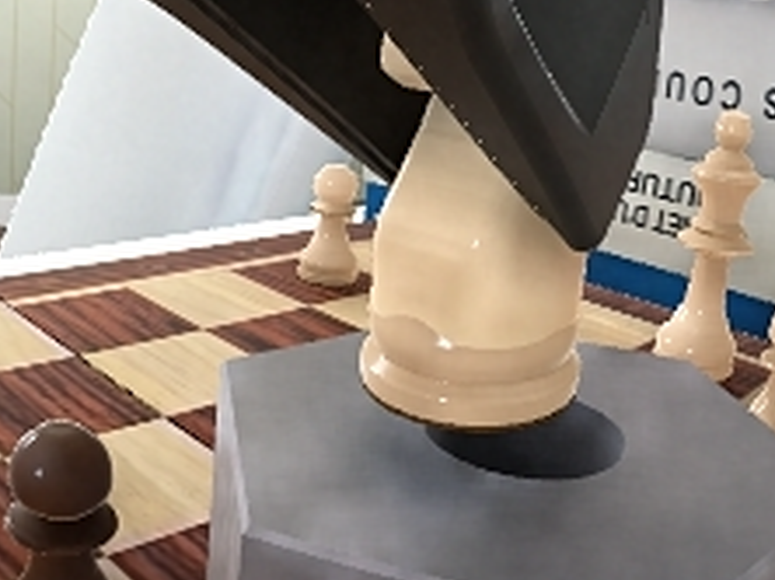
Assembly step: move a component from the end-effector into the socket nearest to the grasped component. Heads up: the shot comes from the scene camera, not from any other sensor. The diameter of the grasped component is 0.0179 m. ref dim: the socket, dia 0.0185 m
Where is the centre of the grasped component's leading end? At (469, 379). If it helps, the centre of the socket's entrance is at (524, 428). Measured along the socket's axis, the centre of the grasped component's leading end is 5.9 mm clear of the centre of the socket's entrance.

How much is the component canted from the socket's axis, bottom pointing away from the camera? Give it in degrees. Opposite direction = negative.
3.2
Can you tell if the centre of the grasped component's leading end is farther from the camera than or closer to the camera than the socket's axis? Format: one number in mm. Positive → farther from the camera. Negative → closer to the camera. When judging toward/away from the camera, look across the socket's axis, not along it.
-4.9
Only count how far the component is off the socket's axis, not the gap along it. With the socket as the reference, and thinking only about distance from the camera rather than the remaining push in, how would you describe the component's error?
Closer to the camera than the target
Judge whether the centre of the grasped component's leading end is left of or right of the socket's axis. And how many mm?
Left, 5.4 mm
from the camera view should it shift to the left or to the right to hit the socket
to the right
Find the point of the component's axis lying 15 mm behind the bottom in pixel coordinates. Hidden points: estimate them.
(482, 203)
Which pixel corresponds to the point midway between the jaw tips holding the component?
(527, 163)
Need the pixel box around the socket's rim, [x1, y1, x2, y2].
[420, 385, 625, 479]
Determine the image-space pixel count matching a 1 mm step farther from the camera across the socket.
4.8
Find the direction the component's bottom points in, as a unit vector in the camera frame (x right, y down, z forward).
[0.01, 0.97, 0.25]
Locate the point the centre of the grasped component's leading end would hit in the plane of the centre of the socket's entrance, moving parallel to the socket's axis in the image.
(458, 443)
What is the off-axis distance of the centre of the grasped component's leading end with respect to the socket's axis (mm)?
7.3 mm
